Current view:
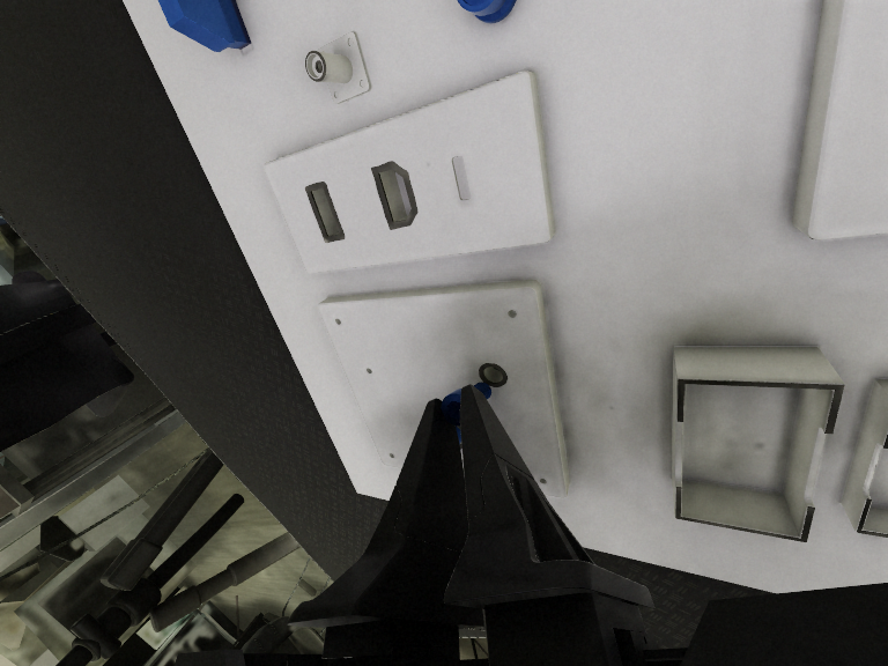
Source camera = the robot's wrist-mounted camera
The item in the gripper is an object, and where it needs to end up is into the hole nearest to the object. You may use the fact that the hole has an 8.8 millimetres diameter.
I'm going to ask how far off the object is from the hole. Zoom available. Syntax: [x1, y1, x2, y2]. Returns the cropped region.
[430, 340, 550, 460]
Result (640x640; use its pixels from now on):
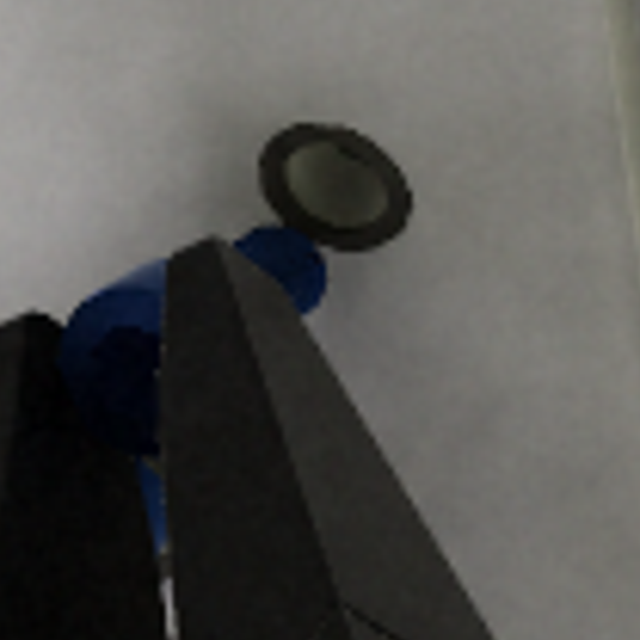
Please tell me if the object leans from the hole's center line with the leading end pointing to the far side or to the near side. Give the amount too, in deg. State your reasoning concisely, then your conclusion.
Leading end at [281, 270]
20 mm back along its center line: [182, 340]
If it were straight, that would be at [194, 427]
The difference has a component of 55.4 px to the near side
At about 9.18 px/mm, that's 55.4 / 9.18 = 6.0 mm
Its rear end leans asin(6.0 / 20) = 17° that way, so its leading end points to the far side
=> Far side, 17°
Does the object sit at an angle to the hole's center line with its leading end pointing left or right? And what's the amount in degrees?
Right, 11°
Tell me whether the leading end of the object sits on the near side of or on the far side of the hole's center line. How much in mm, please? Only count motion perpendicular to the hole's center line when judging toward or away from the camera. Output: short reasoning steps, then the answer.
Leading end at [281, 270], hole at [333, 188]
Gap along the axis ≈ 2.0 mm
Pushed straight in, it lands at [289, 256]
Its miss has a component of 80.8 px to the far side
Scale that way ≈ 9.06 px/mm
Offset = 80.8 / 9.06 = 8.9 mm
=> Far side, 8.9 mm
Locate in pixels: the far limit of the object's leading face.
[257, 308]
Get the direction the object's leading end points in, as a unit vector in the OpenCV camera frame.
[0.46, -0.13, 0.88]
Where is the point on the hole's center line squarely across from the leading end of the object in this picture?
[325, 202]
